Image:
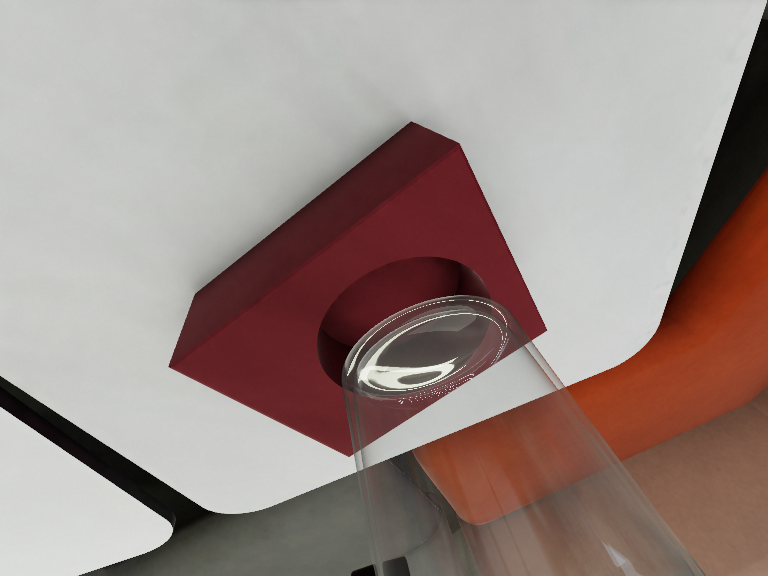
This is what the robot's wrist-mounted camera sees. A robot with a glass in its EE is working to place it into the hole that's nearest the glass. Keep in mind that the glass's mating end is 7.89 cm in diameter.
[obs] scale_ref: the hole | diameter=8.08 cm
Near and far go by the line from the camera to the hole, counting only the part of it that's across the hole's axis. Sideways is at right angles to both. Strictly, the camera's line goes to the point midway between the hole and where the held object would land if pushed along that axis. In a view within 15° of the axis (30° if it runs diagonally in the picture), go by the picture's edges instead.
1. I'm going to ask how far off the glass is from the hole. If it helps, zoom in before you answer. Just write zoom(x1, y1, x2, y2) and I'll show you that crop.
zoom(200, 136, 640, 576)
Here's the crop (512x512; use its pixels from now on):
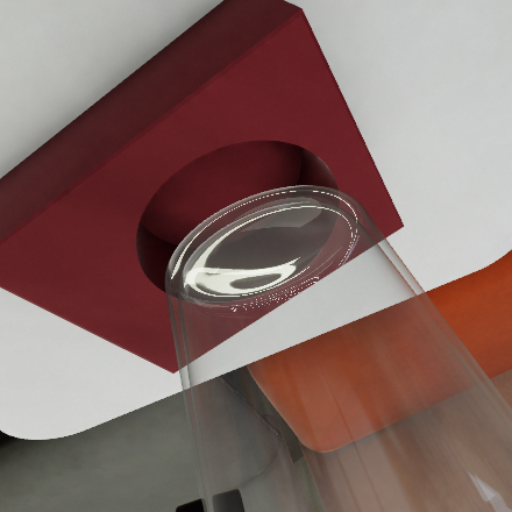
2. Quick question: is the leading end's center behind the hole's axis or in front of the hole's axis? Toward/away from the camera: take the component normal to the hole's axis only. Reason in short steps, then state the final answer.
Leading end at [264, 252], hole at [242, 233]
Gap along the axis ≈ 7.9 mm
Pushed straight in, it lands at [257, 238]
Its miss has a component of 11.3 px away from the viewer
Scale that way ≈ 1.76 px/mm
Offset = 11.3 / 1.76 = 6.4 mm
Final answer: behind
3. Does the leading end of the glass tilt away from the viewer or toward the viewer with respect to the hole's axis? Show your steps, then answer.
If it were straight, the glass would be seen about 51° from end-on
It's seen about 60° from end-on
Its tail end leans 60 - 51 = 9° away from the viewer, so its leading end points toward the viewer
Final answer: toward
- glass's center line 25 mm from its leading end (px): [290, 314]
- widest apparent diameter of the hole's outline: 212 px
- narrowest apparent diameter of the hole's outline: 150 px
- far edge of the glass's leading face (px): [283, 290]
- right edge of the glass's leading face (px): [357, 214]
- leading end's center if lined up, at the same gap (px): [249, 247]
